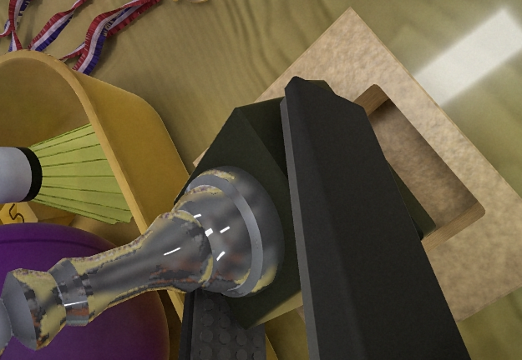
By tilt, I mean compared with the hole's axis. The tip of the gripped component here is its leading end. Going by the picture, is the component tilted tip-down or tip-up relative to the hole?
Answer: tip-up

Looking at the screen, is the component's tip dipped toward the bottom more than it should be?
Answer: No

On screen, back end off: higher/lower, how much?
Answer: Lower, 9°

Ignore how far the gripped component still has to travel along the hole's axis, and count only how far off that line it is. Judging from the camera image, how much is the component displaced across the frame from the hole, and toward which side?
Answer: 10.5 mm toward the left

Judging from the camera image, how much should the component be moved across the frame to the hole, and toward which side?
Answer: 10.5 mm toward the right

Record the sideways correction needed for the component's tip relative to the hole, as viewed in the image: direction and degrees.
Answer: Left, 19°
